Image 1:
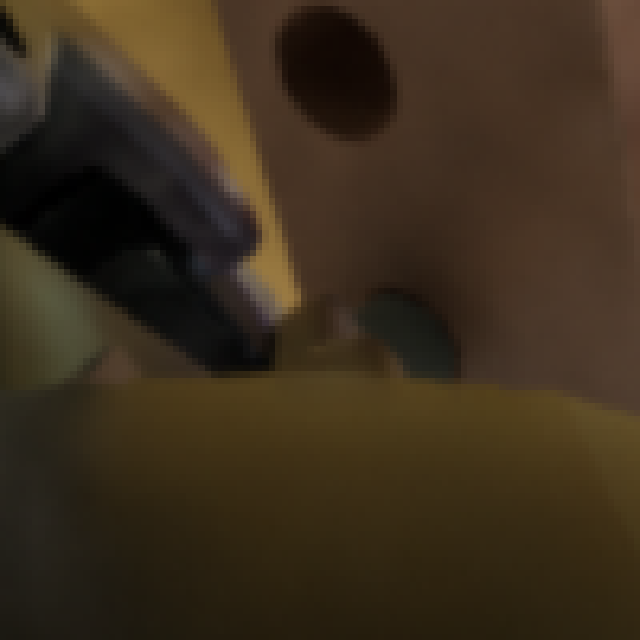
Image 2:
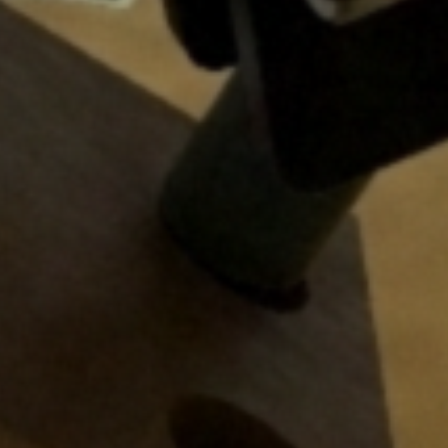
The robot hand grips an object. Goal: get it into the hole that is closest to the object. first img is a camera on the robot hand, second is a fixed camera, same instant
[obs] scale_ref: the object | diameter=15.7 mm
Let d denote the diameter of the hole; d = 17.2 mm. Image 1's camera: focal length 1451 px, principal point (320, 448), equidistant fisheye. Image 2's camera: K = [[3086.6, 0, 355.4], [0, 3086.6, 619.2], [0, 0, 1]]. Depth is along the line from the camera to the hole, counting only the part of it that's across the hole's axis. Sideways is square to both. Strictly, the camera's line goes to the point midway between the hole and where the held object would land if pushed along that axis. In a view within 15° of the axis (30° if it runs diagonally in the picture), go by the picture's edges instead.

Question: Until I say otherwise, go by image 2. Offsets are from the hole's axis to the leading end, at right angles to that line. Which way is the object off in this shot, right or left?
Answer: It's off to the left.
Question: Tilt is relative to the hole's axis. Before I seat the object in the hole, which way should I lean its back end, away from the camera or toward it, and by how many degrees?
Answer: Away from the camera, by 4 degrees.
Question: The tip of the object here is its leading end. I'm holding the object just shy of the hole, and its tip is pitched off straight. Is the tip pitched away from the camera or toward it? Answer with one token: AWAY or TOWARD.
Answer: AWAY
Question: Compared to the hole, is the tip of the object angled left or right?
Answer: Right.
